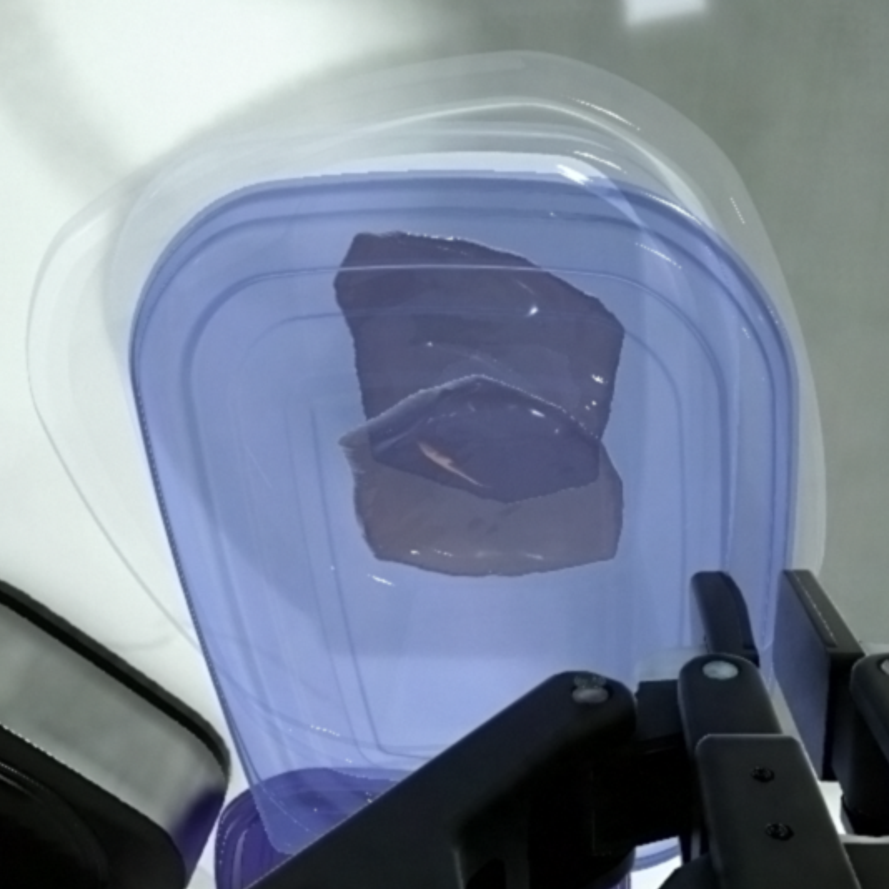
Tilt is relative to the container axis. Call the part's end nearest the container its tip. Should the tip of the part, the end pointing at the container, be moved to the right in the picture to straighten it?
No
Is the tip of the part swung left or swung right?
It's swung right.
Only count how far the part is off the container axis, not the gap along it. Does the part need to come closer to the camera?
Yes.
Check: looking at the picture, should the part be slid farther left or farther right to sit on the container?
Farther left
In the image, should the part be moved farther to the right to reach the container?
No
